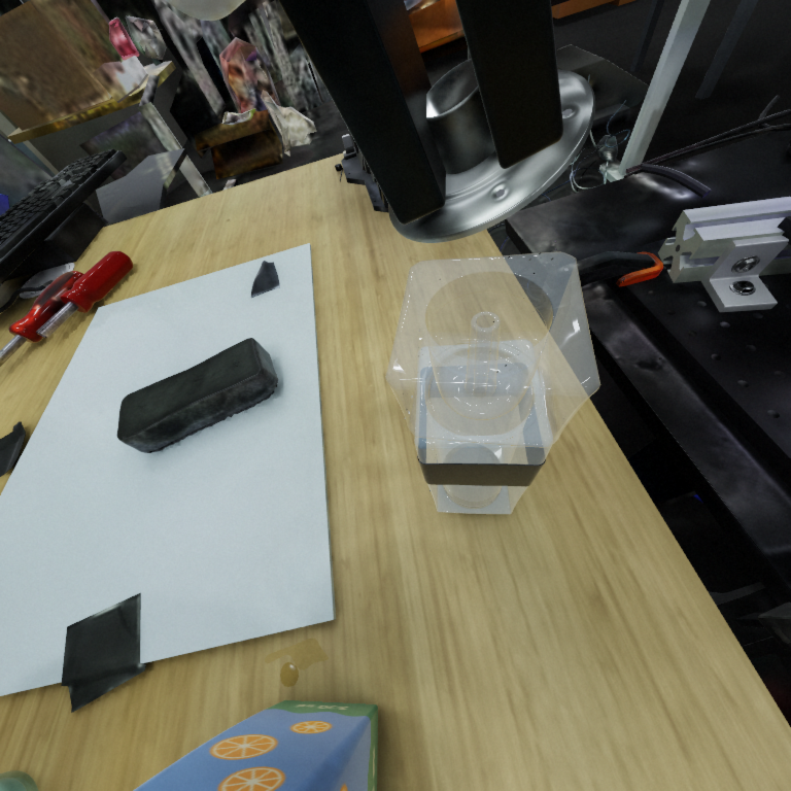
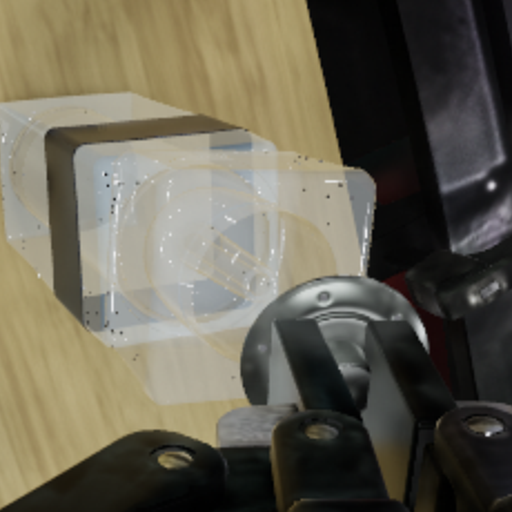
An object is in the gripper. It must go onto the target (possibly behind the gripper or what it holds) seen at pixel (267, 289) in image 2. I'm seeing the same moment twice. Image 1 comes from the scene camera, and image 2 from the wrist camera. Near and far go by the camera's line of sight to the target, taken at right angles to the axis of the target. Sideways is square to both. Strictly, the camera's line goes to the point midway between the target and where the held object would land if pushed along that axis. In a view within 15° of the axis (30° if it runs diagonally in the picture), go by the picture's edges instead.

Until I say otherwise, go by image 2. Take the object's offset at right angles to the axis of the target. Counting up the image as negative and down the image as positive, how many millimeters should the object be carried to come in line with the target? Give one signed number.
-4.2 mm

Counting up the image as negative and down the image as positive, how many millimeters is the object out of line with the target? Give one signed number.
+4.2 mm

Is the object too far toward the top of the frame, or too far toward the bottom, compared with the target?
Too far toward the bottom

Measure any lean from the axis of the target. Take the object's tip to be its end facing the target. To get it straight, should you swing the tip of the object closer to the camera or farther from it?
closer

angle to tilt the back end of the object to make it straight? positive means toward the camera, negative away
-11°

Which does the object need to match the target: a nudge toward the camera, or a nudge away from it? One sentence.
It needs a nudge away from the camera.

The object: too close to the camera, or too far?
Too close

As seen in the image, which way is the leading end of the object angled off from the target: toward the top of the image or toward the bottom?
top

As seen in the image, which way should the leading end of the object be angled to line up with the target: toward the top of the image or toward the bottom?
bottom

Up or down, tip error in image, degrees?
Up 18°
